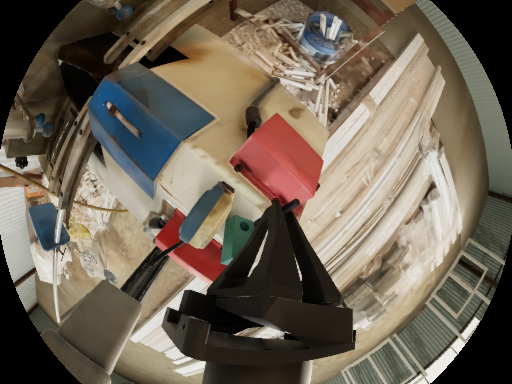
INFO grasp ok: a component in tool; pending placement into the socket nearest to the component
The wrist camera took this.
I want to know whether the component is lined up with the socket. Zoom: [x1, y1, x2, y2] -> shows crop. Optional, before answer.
[190, 190, 290, 290]
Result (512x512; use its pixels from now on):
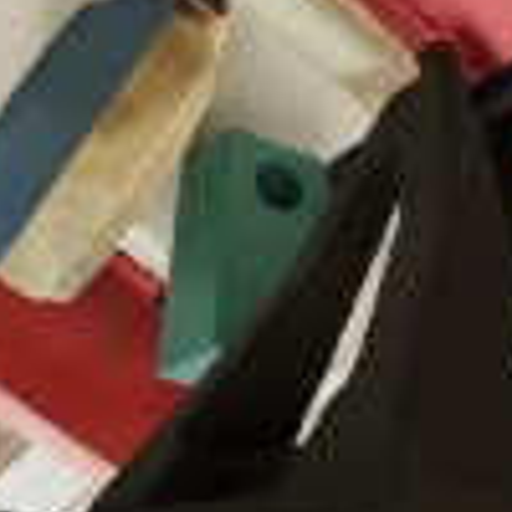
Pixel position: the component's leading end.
(350, 180)
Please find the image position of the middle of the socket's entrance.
(278, 185)
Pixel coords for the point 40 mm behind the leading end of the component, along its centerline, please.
(511, 84)
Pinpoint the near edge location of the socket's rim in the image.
(260, 198)
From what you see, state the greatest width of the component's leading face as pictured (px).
58 px
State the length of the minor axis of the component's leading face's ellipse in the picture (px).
44 px
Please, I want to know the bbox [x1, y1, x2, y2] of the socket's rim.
[254, 160, 302, 211]
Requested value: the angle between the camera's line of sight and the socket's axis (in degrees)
41.8°
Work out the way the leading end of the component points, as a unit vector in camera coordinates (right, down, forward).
[-0.56, 0.47, 0.69]
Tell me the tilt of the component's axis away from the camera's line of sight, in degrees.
41.2°
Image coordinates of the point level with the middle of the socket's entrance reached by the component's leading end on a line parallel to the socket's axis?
(291, 221)
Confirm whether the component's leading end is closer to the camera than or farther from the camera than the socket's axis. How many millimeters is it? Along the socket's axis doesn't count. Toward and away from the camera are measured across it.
closer, 2.6 mm
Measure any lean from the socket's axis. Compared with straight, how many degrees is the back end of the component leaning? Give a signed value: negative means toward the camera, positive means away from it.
-4.6°
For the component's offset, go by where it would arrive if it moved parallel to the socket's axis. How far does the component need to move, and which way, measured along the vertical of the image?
6.8 mm toward the top
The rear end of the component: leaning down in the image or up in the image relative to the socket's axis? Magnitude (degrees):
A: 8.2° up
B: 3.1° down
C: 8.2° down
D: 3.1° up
B
